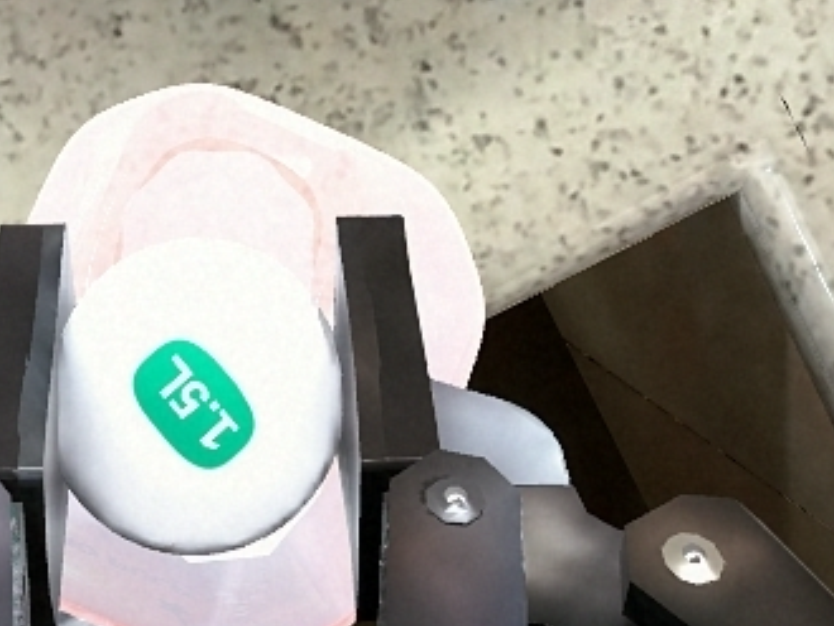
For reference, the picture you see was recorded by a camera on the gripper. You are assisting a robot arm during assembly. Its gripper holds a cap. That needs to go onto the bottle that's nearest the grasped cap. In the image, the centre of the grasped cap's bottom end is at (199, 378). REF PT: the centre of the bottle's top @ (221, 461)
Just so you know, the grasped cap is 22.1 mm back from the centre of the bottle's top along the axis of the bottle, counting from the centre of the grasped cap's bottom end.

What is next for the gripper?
Tilt the cap's tail end 2 deg toward the bottom of the picture, pivoting on its leading end. Move the cap 2.6 mm to the right and 14.1 mm toward the bottom of the picture. Then push it straight on.

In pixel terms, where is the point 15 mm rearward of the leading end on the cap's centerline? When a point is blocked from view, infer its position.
(196, 398)

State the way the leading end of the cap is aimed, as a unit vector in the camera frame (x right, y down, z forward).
[-0.04, 0.08, 1.00]

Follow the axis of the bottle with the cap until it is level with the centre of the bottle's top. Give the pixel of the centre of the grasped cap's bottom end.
(201, 348)

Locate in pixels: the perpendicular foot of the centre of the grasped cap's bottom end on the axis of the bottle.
(222, 505)
